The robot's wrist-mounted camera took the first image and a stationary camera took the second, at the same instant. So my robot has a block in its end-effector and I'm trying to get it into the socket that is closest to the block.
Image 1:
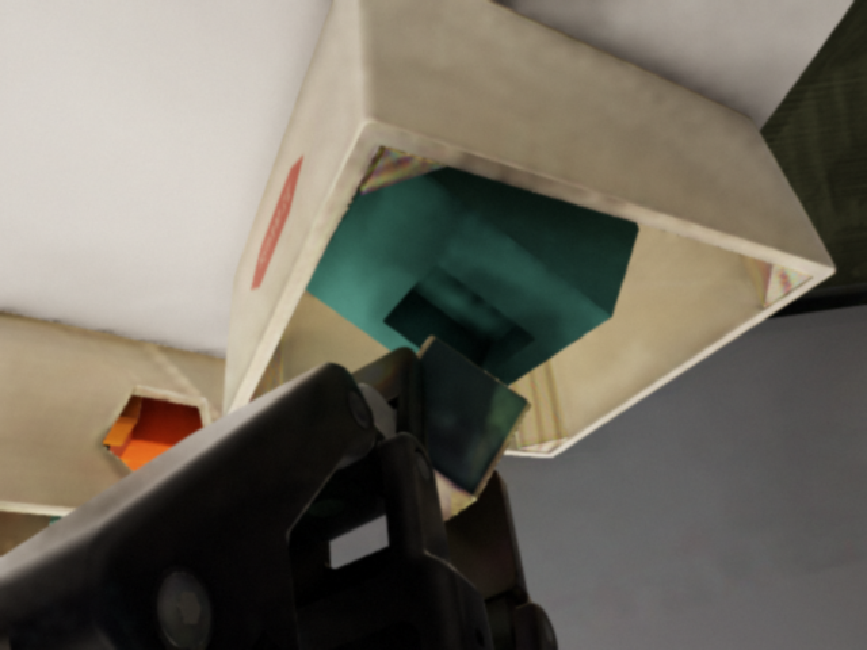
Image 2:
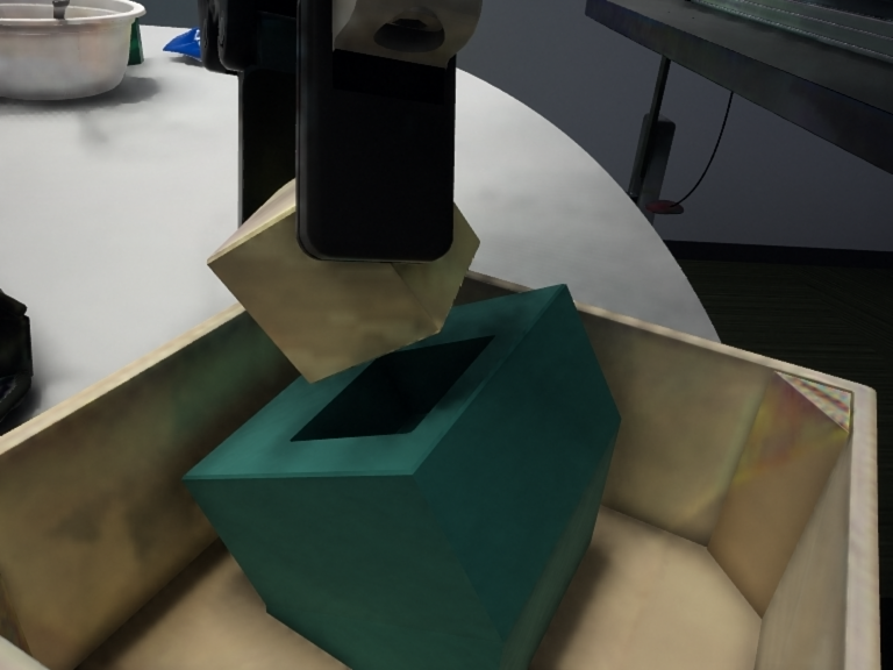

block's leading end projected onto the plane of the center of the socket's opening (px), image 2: (433, 380)
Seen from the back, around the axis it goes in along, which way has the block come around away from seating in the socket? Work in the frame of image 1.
Counterclockwise
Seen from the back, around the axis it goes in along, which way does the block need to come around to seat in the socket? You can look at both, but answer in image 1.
Clockwise
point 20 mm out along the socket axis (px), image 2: (346, 297)
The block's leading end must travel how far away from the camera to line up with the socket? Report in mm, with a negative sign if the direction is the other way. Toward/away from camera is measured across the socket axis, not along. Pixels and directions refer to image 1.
-2
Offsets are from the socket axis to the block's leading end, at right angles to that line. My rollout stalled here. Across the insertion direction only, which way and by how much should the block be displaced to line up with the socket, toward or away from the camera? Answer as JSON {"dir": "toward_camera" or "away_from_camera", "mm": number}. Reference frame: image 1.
{"dir": "toward_camera", "mm": 2}
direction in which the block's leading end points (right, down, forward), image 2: [0.55, 0.74, 0.38]
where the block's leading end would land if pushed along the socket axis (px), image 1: (484, 349)
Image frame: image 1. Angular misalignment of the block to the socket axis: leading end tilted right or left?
right
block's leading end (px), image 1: (465, 389)
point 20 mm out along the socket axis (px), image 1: (425, 384)
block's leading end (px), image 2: (399, 312)
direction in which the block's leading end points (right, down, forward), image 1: [0.52, -0.69, 0.50]
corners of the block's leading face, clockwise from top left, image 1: (431, 332), (533, 402), (494, 439), (407, 378)
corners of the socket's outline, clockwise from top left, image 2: (287, 441), (380, 354), (497, 334), (411, 433)
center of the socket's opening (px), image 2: (393, 387)
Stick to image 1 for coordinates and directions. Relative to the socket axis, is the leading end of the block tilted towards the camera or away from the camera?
towards
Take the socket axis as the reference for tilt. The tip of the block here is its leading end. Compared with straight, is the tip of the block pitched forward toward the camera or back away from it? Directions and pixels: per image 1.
The tip is pitched forward toward the camera.
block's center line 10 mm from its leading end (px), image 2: (366, 268)
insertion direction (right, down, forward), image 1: [0.39, -0.68, 0.63]
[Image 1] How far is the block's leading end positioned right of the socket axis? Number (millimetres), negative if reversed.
10
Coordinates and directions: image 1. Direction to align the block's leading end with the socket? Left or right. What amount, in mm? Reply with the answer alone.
10 mm left
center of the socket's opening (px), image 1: (454, 329)
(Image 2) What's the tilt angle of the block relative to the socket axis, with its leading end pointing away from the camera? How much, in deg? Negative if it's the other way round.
3
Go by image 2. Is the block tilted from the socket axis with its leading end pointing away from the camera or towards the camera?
away
